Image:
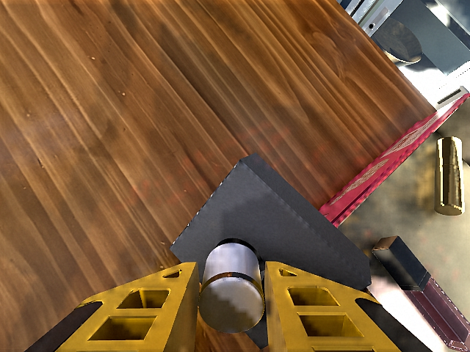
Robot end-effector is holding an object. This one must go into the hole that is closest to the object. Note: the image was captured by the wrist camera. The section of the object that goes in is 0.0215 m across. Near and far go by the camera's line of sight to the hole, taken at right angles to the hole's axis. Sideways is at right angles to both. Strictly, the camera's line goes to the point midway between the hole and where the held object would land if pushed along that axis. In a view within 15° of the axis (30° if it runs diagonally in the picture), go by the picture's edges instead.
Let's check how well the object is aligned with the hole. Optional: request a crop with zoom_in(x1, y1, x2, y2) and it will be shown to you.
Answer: zoom_in(180, 170, 320, 310)
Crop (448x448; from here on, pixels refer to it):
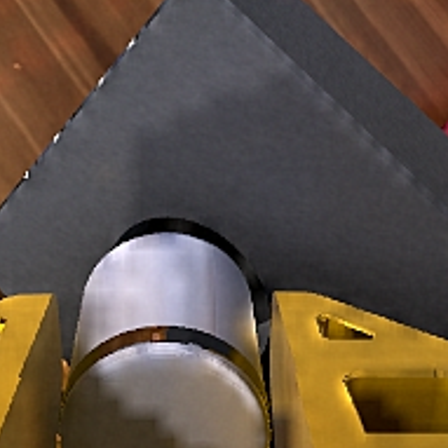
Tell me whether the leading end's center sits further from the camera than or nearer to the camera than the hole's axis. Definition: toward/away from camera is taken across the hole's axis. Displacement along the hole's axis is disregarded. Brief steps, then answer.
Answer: Leading end at [167, 304], hole at [184, 300]
Gap along the axis ≈ 9.5 mm
Pushed straight in, it lands at [196, 266]
Its miss has a component of 33.1 px nearer to the camera
Scale that way ≈ 5.59 px/mm
Offset = 33.1 / 5.59 = 5.9 mm
So: nearer
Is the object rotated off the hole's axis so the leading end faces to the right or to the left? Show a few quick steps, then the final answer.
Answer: Leading end at [167, 304]
20 mm back along its center line: [164, 425]
If it were straight, that would be at [85, 408]
The difference has a component of 73.6 px to the right
At about 9.9 px/mm, that's 73.6 / 9.9 = 7.4 mm
Its back end leans asin(7.4 / 20) = 22° that way, so its leading end points to the left
So: left
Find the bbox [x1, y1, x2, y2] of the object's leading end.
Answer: [83, 230, 250, 373]
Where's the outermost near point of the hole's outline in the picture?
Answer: [229, 241]
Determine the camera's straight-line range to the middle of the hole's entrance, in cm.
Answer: 11.7 cm
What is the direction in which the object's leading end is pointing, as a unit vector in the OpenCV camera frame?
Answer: [0.00, -0.28, 0.96]
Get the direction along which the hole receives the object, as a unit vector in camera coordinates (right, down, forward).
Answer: [0.42, -0.23, 0.88]
